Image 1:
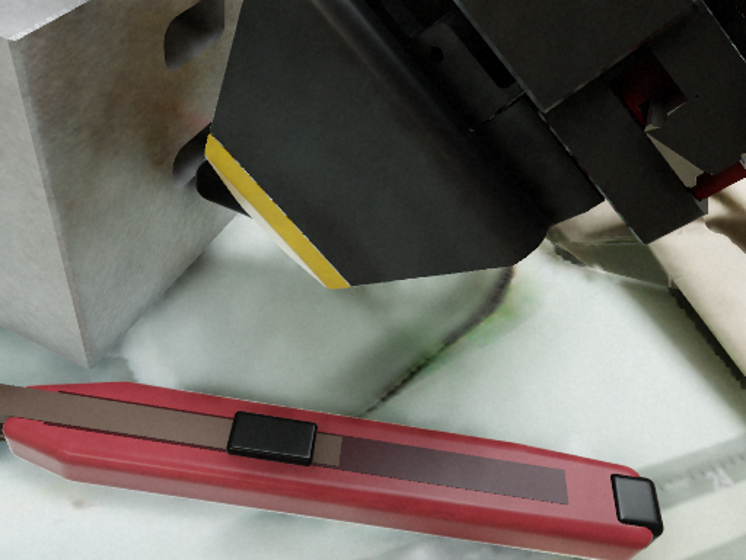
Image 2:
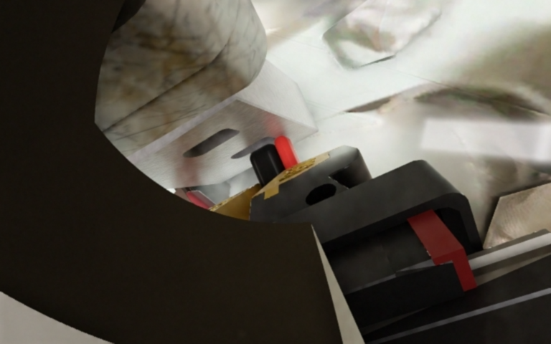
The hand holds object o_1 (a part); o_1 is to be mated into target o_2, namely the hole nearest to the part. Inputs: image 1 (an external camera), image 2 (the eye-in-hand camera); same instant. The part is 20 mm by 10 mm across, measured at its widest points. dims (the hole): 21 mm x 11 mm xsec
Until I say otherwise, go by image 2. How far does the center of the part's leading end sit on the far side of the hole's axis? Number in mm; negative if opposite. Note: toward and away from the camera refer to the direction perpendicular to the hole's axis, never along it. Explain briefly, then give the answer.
Image 2: leading end at (267, 144), hole at (252, 148)
Image 1: leading end at (212, 161), hole at (199, 151)
Let g be the gap along the axis, d the offset away from image 2's camera, and s the offset to the right in image 2
s ≈ 7.0 mm
In image 2 it looks 1.0 mm out along the axis: 0.97 g + 0.25 d - 0.01 s = 1.0
In image 1 it looks 1.0 mm across the axis (down is positive): 0.94 d - 0.35 s = 1.0
Solving: g = 0.2 mm, d = 3.7 mm
=> 3.7
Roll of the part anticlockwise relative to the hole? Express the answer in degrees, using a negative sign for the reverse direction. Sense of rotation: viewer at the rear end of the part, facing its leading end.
-4
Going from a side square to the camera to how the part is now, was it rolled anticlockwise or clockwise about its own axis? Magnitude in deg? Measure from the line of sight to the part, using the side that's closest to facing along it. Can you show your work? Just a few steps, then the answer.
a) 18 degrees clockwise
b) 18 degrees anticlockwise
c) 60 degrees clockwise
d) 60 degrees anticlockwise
Across its leading end, its midline runs from (250, 153) to (285, 134)
Square to the camera, that would run from (248, 152) to (287, 135)
So it's rolled about 18° anticlockwise
=> b
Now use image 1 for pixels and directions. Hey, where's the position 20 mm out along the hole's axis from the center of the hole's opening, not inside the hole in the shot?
(276, 184)
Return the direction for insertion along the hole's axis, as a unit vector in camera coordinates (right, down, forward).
[-0.90, -0.40, 0.17]
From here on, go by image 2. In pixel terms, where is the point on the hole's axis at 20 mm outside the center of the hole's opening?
(270, 190)
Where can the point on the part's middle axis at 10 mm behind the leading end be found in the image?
(276, 164)
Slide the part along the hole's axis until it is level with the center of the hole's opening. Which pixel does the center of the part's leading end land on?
(267, 144)
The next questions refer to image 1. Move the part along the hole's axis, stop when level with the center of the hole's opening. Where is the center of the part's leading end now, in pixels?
(212, 161)
